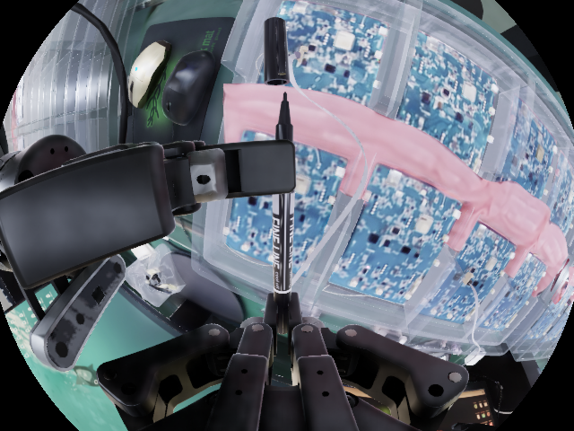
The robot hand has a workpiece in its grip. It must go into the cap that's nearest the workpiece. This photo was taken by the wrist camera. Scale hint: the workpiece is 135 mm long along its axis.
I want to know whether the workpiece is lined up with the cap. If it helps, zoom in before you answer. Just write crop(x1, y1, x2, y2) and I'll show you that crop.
crop(250, 50, 350, 150)
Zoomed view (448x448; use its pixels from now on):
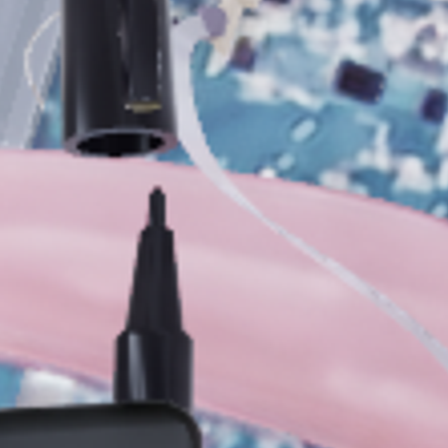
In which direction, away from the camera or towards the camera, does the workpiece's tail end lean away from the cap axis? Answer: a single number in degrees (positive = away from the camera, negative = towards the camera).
-1
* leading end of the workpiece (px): [157, 186]
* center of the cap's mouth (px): [120, 144]
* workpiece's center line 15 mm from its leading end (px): [154, 339]
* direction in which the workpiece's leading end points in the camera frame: [0.02, -0.94, -0.34]
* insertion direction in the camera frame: [-0.04, -0.93, -0.35]
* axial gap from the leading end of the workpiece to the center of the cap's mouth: 4.5 mm
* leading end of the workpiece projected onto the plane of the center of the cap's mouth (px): [155, 142]
